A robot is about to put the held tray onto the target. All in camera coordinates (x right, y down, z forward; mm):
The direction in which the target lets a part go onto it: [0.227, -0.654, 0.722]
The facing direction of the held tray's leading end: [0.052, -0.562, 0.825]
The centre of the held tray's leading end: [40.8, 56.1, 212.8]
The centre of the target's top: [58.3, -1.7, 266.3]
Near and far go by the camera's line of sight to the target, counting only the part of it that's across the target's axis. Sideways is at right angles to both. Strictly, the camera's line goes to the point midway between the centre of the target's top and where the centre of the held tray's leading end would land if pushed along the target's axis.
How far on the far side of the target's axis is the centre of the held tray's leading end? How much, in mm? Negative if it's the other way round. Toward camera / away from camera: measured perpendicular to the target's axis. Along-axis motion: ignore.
7
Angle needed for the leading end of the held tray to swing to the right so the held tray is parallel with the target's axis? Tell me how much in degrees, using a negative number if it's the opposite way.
11
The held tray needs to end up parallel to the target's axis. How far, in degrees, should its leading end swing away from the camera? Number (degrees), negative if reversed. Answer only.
-7
